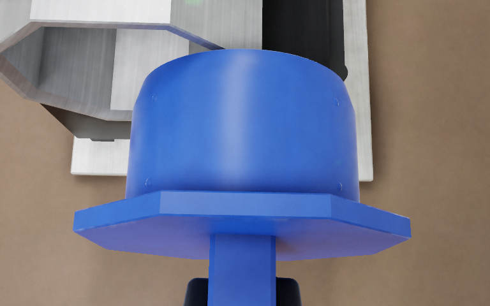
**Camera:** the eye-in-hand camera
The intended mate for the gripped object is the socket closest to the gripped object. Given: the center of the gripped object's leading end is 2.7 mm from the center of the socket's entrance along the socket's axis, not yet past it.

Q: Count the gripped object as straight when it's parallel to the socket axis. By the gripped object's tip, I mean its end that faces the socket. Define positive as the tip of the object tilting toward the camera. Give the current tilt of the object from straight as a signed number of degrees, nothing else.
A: -4
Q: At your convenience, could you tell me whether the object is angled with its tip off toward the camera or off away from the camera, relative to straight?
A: Away
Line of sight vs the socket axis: 69 degrees
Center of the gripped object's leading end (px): (244, 97)
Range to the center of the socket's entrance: 12.1 cm
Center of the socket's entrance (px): (130, 84)
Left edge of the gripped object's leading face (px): (140, 90)
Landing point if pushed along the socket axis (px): (244, 86)
